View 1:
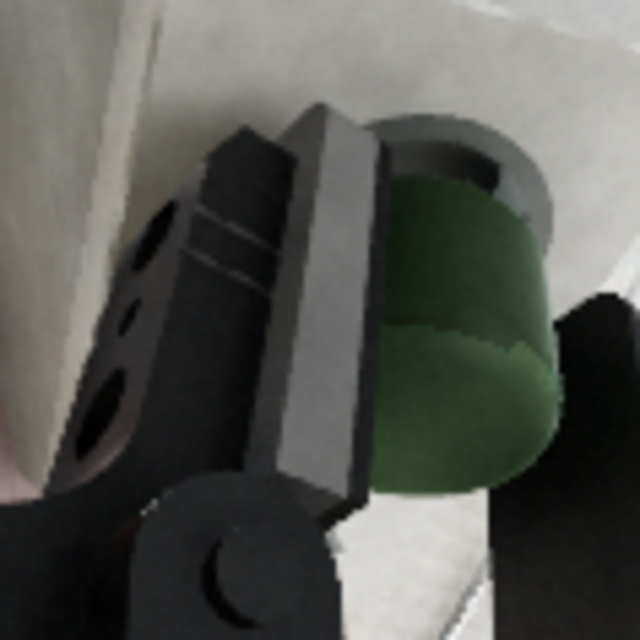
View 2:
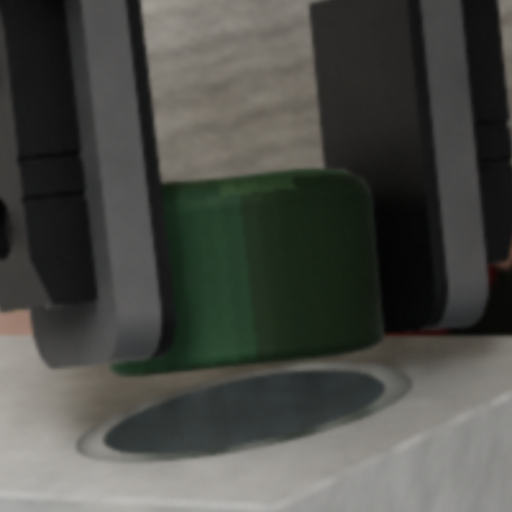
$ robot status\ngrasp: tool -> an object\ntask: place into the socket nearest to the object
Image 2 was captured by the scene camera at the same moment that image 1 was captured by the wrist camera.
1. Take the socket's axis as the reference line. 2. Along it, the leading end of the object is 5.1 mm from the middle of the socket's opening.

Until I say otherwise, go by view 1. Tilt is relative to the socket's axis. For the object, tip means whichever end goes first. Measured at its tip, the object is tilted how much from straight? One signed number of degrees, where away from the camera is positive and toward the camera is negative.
+2.5°
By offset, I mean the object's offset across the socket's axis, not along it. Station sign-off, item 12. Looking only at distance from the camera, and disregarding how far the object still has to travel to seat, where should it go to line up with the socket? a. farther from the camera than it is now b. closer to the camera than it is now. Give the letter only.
a
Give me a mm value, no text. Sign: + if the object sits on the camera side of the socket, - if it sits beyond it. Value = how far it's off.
1.6
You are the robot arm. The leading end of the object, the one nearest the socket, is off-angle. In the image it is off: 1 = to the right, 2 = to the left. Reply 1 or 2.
1
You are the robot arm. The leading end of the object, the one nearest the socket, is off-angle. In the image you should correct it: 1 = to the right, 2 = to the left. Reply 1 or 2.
2
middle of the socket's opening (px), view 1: [399, 250]
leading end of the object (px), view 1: [406, 274]
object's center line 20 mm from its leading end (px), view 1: [403, 433]
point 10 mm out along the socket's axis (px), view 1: [418, 318]
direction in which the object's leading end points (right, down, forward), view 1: [-0.05, -0.76, 0.65]
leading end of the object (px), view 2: [250, 363]
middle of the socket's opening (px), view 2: [245, 410]
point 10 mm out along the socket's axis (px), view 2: [227, 321]
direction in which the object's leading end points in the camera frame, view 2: [0.10, 0.99, -0.02]
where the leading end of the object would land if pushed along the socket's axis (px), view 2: [259, 408]
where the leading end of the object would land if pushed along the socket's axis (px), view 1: [397, 240]
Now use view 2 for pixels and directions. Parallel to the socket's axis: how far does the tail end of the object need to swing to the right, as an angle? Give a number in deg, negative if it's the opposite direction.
-5.5
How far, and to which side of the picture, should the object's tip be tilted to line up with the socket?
5.5° to the right
